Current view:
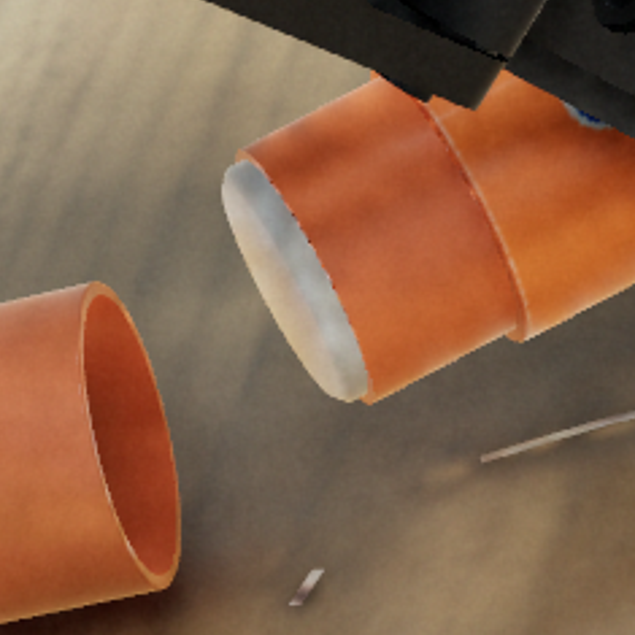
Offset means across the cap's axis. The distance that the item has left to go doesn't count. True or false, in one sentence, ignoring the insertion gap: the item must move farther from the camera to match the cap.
False, it must not move farther from the camera.

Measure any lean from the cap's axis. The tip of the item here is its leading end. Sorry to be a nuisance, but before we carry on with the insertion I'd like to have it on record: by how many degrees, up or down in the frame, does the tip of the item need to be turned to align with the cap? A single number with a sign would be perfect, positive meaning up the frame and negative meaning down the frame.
+14.9°

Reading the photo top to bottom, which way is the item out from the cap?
Toward the top

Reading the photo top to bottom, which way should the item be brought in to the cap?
Toward the bottom

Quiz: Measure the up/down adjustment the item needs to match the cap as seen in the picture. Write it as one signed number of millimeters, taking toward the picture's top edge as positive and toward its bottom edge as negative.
-9 mm

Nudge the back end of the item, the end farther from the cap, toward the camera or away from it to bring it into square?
Toward the camera

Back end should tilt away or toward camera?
toward

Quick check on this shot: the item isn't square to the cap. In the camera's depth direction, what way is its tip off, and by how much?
Toward the camera, 21.4°
